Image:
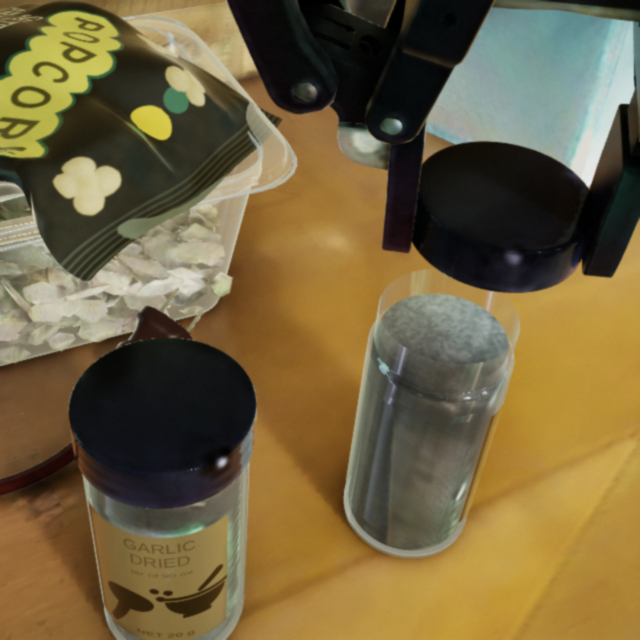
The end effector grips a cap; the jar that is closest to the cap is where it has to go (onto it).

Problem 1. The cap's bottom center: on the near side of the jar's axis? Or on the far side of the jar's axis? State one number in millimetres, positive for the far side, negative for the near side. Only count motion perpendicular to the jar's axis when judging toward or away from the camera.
0.0
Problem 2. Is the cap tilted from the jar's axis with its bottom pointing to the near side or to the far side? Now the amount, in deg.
2.7 deg to the far side
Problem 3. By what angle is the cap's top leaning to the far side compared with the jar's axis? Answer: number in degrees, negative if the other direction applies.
-2.7
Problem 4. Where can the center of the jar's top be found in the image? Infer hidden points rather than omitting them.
[444, 335]
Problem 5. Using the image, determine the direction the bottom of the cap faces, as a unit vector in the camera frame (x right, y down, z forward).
[-0.08, 0.70, 0.71]
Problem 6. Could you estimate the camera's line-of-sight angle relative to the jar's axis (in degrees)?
48.2
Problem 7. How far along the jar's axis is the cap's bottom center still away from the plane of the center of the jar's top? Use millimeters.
37.8 mm
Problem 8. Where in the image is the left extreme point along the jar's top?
[380, 320]
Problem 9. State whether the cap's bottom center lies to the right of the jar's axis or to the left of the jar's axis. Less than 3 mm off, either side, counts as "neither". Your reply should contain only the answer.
Right
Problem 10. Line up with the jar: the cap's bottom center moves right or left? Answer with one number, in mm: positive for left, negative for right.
6.5
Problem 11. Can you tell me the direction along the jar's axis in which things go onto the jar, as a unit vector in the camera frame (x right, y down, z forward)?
[-0.08, 0.74, 0.67]
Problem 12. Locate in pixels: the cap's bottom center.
[494, 233]
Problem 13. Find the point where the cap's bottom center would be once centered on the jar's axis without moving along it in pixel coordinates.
[469, 227]
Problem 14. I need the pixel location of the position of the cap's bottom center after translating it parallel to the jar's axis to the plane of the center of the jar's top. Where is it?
[466, 341]
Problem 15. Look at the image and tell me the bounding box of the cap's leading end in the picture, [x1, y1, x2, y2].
[407, 180, 582, 294]
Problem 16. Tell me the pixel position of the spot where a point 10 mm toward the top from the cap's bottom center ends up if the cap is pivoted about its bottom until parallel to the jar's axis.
[502, 200]
